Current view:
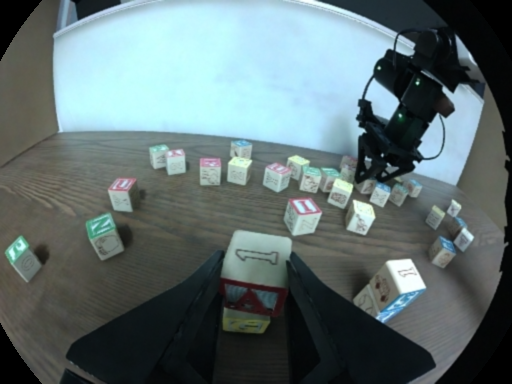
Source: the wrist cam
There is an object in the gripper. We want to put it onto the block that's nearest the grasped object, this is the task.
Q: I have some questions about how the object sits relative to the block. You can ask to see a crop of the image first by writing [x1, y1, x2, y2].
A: [190, 210, 320, 340]
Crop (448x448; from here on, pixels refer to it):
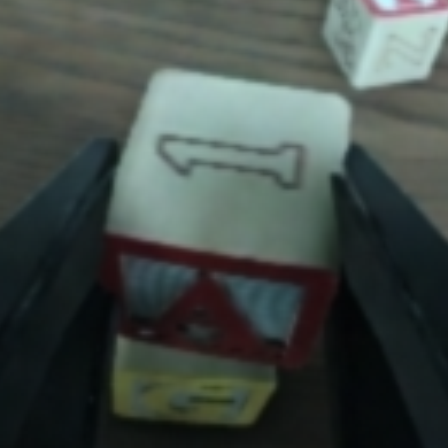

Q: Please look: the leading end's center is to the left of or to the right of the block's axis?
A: Right

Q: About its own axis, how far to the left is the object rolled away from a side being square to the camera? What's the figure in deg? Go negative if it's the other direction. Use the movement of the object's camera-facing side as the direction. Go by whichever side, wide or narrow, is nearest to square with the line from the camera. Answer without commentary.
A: 5

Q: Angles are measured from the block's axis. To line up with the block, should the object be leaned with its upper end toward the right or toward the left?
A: Its upper end should be leaned toward the right.

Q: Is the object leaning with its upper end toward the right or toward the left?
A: Its upper end is leaning toward the left.

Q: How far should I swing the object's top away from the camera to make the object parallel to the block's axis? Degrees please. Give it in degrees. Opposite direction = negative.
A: 0

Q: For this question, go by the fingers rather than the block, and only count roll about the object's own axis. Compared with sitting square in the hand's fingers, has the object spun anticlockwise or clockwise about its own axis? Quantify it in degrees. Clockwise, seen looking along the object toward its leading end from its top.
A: Clockwise, 9 degrees

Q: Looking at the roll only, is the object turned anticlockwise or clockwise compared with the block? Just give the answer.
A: Clockwise

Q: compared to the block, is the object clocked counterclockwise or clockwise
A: clockwise

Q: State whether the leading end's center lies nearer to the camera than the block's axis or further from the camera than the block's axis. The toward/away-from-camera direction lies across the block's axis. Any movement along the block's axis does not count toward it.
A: Nearer

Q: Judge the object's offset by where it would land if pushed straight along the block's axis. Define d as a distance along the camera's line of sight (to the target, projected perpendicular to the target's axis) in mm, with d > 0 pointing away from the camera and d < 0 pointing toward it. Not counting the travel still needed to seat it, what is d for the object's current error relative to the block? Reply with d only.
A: -4.9

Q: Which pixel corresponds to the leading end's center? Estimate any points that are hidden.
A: x=222, y=274

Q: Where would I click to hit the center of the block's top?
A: x=199, y=307

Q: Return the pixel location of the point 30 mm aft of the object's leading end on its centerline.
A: x=235, y=158

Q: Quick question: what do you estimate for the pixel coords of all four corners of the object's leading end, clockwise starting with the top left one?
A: x=157, y=188, x=319, y=214, x=301, y=370, x=110, y=335

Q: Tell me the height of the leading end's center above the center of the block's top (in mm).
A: 23.7 mm

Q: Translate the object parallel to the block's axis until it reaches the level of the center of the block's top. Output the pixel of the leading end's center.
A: x=206, y=331

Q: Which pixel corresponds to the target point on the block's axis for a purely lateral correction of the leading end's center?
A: x=213, y=246
